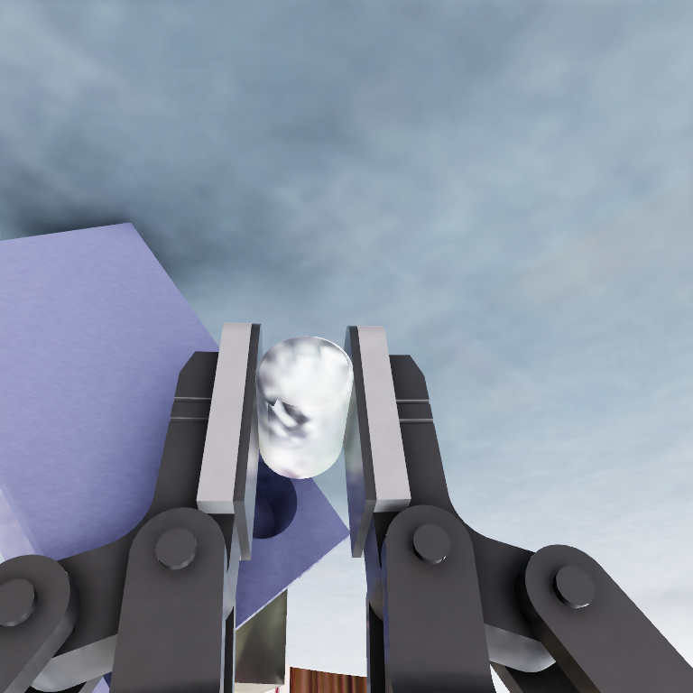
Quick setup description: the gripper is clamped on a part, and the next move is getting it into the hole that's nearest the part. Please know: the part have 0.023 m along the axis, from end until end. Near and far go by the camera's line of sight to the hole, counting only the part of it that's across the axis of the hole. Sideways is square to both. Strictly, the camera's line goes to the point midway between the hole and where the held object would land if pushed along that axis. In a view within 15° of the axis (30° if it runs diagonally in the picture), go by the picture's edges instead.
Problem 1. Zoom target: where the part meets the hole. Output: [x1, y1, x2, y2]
[210, 340, 470, 600]
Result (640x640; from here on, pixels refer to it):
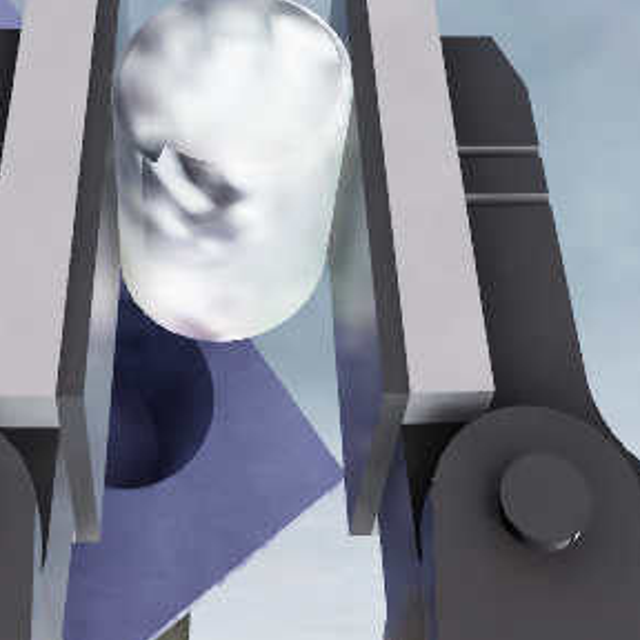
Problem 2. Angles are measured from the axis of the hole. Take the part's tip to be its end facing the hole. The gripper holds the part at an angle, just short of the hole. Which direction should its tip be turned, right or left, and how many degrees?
Left, 19 degrees
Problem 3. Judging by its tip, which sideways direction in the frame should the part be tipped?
Left
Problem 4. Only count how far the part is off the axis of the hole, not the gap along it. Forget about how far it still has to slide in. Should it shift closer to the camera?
Yes
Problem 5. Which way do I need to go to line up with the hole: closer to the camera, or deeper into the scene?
Closer to the camera.
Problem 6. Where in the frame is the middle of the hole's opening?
(121, 389)
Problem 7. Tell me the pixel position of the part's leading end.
(224, 249)
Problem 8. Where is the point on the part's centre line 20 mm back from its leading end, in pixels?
(234, 101)
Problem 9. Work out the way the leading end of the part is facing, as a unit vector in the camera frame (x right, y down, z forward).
[-0.10, 0.65, 0.75]
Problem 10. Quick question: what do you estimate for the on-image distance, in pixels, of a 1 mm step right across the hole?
11.0
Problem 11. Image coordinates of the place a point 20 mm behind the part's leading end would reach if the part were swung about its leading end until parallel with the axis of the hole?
(341, 121)
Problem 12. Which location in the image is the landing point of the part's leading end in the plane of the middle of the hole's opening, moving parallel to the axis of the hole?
(124, 360)
